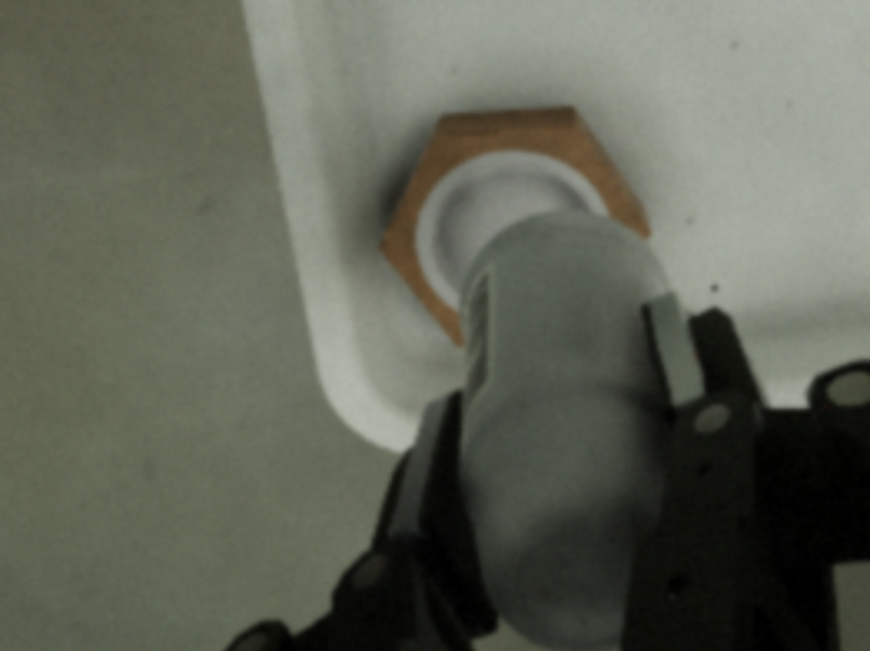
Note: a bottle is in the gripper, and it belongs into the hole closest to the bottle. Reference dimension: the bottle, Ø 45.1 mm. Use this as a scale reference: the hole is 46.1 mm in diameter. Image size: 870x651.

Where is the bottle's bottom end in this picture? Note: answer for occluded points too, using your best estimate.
(565, 305)
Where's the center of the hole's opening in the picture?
(514, 242)
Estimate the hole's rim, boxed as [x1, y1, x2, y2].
[431, 165, 597, 315]
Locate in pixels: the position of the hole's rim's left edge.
(431, 241)
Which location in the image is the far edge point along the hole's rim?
(514, 315)
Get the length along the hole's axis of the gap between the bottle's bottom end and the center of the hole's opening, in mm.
56 mm
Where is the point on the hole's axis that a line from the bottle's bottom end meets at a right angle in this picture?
(507, 365)
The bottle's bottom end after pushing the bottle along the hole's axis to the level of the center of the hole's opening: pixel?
(560, 193)
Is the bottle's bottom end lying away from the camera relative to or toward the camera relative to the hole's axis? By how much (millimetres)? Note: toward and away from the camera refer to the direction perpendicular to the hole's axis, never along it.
toward, 15 mm
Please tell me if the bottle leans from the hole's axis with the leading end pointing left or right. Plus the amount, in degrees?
0°
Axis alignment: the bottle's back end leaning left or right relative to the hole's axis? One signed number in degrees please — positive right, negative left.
0
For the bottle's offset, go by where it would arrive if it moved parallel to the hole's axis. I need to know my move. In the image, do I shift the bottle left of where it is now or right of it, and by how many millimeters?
Left of it, 12 mm
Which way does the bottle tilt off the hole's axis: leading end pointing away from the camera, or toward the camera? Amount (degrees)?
away, 1°
